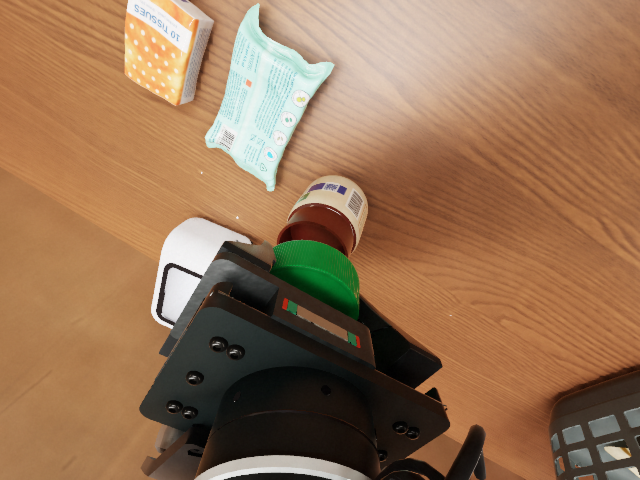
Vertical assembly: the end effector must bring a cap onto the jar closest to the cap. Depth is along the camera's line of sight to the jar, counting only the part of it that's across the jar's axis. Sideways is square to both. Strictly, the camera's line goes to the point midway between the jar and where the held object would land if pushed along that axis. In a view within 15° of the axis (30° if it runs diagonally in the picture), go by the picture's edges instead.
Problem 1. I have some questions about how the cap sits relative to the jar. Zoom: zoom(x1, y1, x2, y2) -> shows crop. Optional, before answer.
zoom(240, 170, 440, 370)
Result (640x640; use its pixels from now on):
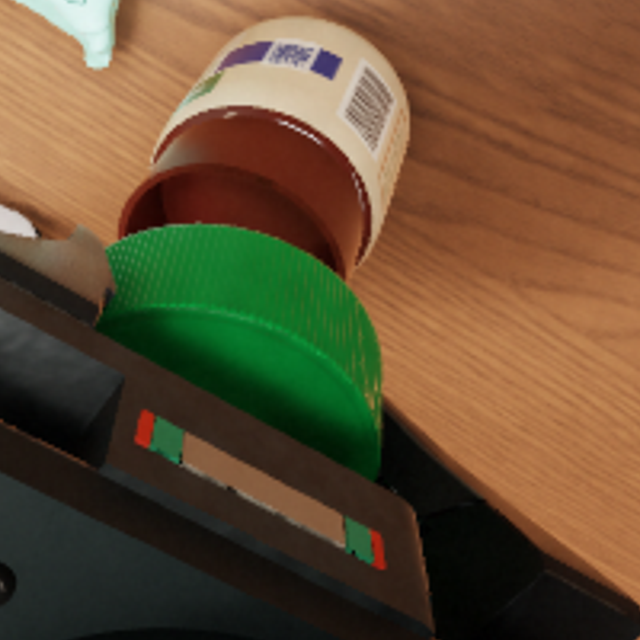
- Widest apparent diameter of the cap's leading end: 335 px
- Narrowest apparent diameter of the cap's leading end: 251 px
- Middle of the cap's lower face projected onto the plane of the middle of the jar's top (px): (268, 246)
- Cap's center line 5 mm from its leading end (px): (210, 379)
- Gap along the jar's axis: 4.0 cm
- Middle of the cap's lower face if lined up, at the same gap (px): (170, 381)
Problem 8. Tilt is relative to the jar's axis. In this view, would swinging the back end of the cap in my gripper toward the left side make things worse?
No
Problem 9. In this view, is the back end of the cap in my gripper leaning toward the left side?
No
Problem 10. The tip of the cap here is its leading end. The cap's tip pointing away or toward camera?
away
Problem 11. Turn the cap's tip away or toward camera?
toward
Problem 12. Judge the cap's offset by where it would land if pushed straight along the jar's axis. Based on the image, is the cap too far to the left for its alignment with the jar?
No
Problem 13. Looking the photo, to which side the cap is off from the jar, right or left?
Right
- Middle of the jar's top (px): (228, 266)
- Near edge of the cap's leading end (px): (273, 235)
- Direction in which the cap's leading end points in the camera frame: [0.10, -0.54, 0.84]
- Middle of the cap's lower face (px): (214, 362)
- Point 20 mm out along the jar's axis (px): (202, 319)
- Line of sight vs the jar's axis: 42.5 degrees
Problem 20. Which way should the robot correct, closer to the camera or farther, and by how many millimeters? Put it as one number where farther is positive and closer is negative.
+11 mm
